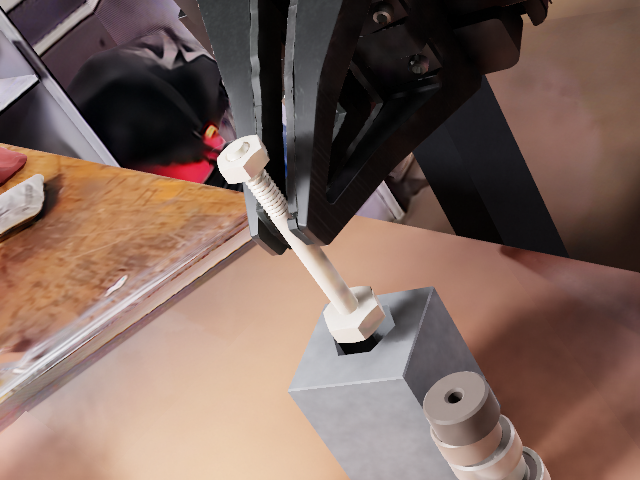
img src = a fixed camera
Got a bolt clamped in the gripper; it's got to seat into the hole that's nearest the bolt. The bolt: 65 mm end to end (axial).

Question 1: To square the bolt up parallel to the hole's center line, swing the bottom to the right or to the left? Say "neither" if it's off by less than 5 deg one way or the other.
neither
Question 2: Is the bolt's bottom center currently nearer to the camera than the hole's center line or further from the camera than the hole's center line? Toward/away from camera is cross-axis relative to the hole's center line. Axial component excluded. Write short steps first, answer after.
Bottom at (359, 321), hole at (363, 330)
Gap along the axis ≈ 8.4 mm
Pushed straight in, it lands at (372, 342)
Its miss has a component of 16.0 px nearer to the camera
Scale that way ≈ 2.08 px/mm
Offset = 16.0 / 2.08 = 7.7 mm
Answer: nearer
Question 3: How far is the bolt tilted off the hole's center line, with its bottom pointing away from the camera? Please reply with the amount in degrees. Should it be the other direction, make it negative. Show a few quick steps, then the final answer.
Bottom at (359, 321)
50 mm back along its center line: (267, 193)
If it were straight, that would be at (270, 179)
The difference has a component of 8.6 px nearer to the camera
At about 1.73 px/mm, that's 8.6 / 1.73 = 5.0 mm
Its top leans asin(5.0 / 50) = 6° that way, so its bottom points further from the camera
Answer: 6
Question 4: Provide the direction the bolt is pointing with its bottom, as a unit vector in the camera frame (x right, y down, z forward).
[0.47, 0.67, 0.57]
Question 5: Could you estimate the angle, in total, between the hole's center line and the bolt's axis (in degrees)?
6 deg
